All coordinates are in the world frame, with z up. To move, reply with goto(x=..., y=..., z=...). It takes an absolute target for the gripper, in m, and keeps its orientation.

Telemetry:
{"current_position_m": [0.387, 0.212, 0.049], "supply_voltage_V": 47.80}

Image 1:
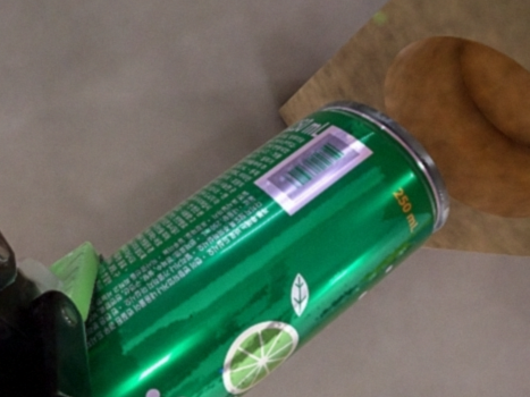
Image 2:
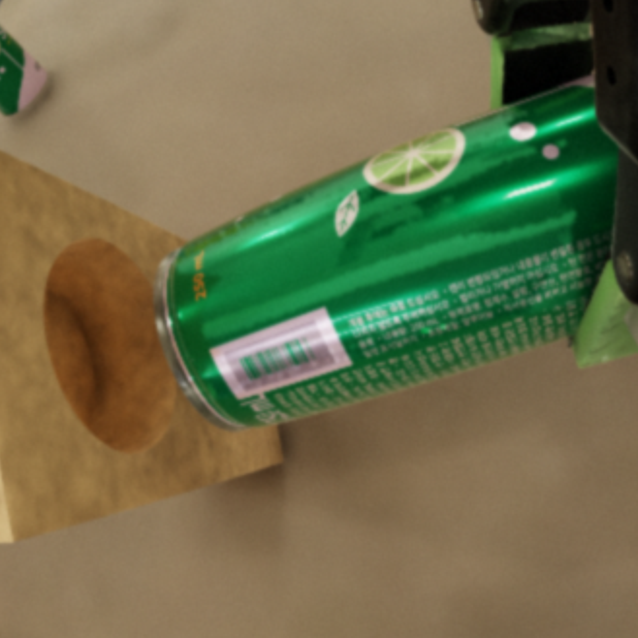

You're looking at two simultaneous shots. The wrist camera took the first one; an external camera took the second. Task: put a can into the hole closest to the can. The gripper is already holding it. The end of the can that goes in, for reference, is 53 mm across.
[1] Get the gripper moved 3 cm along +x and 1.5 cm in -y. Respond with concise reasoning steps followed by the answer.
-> Now at [0.387, 0.212, 0.049]
Move by [0.030, -0.015, 0.000]
x: 0.387 + 0.030 = 0.417
y: 0.212 - 0.015 = 0.197
z: 0.049 + 0.000 = 0.049
Answer: goto(x=0.417, y=0.197, z=0.049)
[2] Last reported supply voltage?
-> 47.80 V
